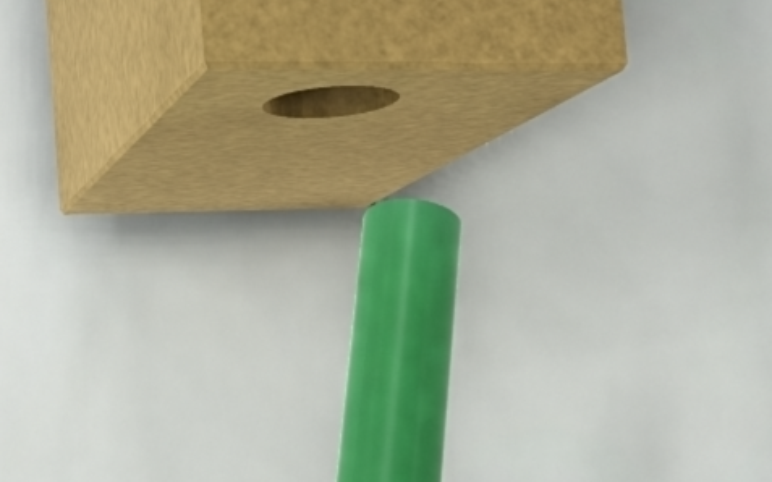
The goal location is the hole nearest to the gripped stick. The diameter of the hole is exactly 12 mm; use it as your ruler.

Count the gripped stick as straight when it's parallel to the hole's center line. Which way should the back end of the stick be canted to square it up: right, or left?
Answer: It should be canted right.

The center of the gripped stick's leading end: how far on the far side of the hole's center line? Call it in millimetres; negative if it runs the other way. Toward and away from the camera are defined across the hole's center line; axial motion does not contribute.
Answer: -7.5

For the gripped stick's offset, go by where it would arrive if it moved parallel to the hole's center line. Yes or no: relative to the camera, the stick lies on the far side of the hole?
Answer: No

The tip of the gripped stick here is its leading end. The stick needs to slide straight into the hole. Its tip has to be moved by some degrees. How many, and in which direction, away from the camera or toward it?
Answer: 19 degrees, toward the camera.

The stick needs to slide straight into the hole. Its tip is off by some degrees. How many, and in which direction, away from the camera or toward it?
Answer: 19 degrees, away from the camera.

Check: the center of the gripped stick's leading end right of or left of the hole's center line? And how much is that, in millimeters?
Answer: Right, 6.0 mm

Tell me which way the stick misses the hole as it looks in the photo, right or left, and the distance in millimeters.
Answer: Right, 6.0 millimeters
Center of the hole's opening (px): (330, 102)
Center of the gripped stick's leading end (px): (412, 222)
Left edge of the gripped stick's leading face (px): (363, 219)
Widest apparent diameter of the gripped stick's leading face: 99 px
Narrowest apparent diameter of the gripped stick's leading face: 46 px
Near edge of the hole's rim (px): (328, 86)
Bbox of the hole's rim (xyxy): [261, 85, 399, 118]
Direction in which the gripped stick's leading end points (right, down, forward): [0.10, -0.91, 0.39]
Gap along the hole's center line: 12.0 mm
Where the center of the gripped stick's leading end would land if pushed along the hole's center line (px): (400, 76)
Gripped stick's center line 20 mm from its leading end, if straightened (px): (433, 470)
